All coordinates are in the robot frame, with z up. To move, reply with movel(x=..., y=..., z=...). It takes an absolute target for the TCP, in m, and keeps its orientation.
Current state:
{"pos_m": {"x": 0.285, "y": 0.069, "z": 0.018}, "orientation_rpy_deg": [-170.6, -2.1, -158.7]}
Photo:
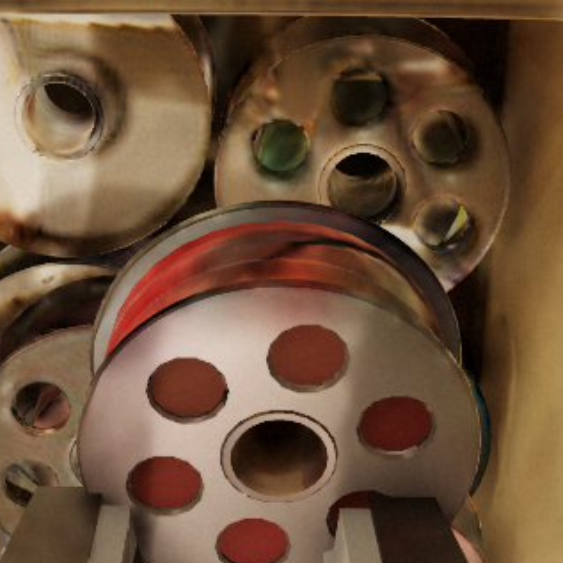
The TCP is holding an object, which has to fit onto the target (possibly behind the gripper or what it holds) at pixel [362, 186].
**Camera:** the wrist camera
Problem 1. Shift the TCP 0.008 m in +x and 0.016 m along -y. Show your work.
Now at {"x": 0.285, "y": 0.069, "z": 0.018}
Move by {"x": 0.008, "y": -0.016, "z": 0.000}
x: 0.285 + 0.008 = 0.293
y: 0.069 - 0.016 = 0.053
z: 0.018 + 0.000 = 0.018
Answer: movel(x=0.293, y=0.053, z=0.018)
